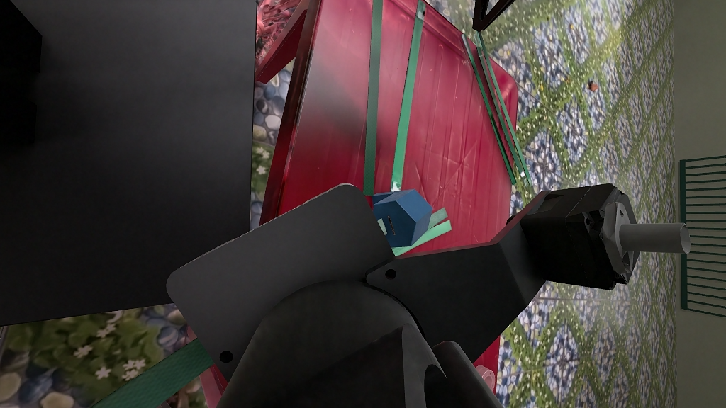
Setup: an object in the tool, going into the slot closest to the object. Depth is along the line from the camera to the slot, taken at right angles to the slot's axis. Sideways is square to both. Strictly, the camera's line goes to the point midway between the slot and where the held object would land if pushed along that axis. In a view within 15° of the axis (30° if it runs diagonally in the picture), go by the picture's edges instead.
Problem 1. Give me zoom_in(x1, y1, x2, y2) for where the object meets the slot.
zoom_in(360, 180, 460, 280)
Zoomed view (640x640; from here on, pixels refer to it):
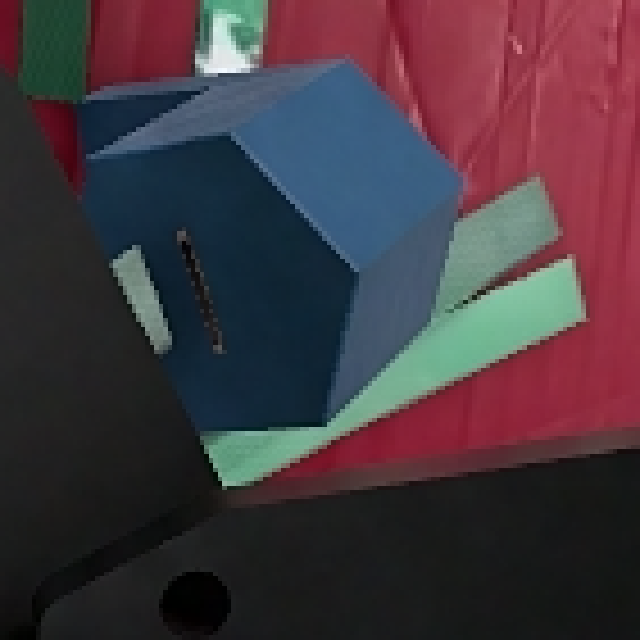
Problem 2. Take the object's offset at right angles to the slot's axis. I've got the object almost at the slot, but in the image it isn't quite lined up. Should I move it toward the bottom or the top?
bottom
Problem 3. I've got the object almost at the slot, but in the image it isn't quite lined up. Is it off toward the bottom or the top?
top
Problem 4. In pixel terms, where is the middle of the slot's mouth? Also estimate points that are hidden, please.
(201, 291)
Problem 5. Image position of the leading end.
(155, 294)
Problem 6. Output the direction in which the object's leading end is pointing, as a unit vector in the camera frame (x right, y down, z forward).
[0.59, -0.30, 0.75]
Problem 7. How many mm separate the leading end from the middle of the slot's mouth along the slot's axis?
11 mm
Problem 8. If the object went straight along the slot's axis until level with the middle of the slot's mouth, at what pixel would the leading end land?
(192, 268)
